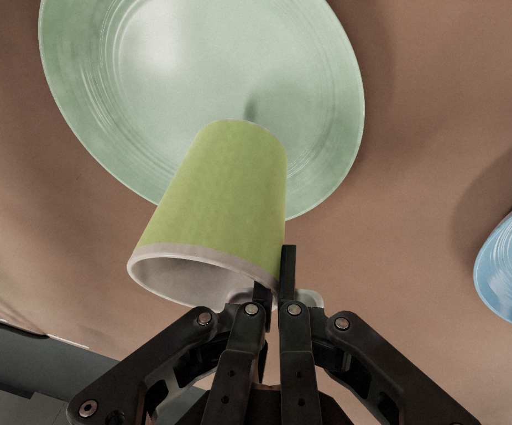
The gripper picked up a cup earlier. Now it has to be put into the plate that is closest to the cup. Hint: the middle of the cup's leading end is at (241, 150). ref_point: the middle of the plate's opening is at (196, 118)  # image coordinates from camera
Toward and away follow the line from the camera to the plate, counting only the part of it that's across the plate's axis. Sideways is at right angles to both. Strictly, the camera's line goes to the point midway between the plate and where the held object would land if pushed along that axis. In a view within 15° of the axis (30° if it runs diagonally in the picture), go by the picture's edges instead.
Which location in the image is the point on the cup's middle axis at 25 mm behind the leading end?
(232, 183)
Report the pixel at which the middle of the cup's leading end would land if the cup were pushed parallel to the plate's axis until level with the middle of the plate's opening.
(245, 142)
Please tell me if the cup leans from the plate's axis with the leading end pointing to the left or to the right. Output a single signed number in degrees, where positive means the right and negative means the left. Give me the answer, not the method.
-8
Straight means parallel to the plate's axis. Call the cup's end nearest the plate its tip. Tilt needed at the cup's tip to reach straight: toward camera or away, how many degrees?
Away, 9°
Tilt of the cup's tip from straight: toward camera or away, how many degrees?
Toward, 9°
